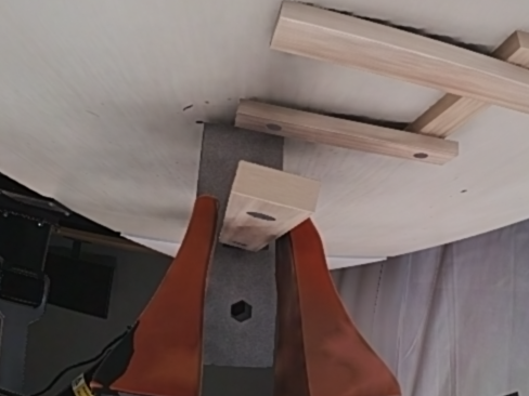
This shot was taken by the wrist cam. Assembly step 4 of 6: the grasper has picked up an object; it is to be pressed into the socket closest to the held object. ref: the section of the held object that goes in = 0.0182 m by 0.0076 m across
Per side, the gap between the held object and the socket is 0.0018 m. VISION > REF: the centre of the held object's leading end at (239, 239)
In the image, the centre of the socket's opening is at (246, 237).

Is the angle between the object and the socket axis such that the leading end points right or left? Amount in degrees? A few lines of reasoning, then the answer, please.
Leading end at (239, 239)
50 mm back along its center line: (249, 225)
If it were straight, that would be at (251, 226)
The difference has a component of 2.2 px left
At about 2.87 px/mm, that's 2.2 / 2.87 = 0.8 mm
Its rear end leans asin(0.8 / 50) = 1° that way, so its leading end points right
Final answer: 1° right
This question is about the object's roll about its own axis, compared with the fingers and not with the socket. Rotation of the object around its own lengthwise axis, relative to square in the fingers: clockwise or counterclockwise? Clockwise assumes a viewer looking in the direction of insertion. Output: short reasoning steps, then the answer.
Across its leading end, its midline runs from (220, 234) to (258, 244)
Square in the fingers, that would run from (219, 237) to (258, 240)
So it's rolled about 11° clockwise
Final answer: clockwise
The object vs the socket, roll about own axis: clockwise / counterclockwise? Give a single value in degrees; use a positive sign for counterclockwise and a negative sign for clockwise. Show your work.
Across its leading end, its midline runs from (220, 234) to (258, 244)
Matched to the socket, that would run from (219, 237) to (258, 240)
So it's rolled about 11° clockwise
Final answer: -11
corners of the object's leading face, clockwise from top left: (222, 226), (260, 236), (256, 252), (218, 241)
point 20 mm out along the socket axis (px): (251, 233)
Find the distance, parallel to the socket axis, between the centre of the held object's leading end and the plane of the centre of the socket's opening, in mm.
Unclear when looking along the axis: probably 0 to 21 mm. A look from the side would help.
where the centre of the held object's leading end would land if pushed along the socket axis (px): (238, 240)
